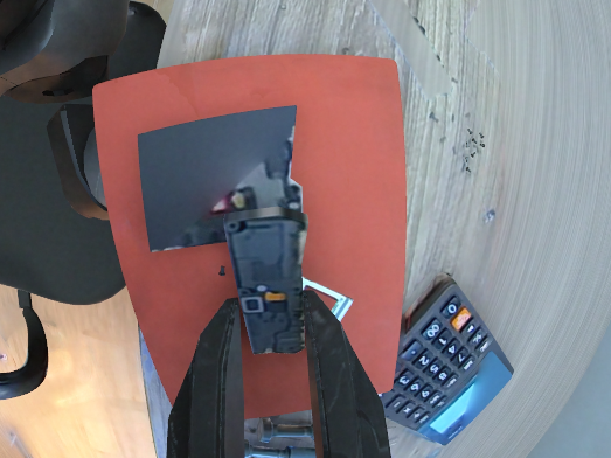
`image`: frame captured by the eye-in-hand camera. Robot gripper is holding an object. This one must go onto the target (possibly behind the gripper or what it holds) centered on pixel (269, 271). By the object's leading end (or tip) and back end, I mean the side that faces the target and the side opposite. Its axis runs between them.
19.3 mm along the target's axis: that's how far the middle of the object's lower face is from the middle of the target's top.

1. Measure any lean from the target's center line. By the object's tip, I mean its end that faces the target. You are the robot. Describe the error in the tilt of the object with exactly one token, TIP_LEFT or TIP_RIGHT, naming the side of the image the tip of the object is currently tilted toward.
TIP_RIGHT
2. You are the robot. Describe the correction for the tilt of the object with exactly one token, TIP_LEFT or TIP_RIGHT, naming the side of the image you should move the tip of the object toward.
TIP_LEFT
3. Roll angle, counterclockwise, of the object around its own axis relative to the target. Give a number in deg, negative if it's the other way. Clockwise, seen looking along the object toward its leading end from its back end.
-1.0
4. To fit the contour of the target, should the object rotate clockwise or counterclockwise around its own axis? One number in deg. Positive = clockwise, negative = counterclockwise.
-1.0
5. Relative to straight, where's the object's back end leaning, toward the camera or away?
It's leaning away from the camera.
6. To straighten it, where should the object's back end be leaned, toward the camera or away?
It should be leaned toward the camera.
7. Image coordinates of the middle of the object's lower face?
(273, 295)
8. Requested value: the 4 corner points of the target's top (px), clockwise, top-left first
(90, 85), (397, 55), (393, 390), (179, 426)
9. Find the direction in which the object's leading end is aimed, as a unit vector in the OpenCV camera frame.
[-0.06, -0.67, 0.74]
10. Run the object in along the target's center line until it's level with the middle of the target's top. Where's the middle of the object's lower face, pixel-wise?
(267, 273)
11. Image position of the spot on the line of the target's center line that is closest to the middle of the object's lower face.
(275, 293)
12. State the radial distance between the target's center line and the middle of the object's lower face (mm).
1.0
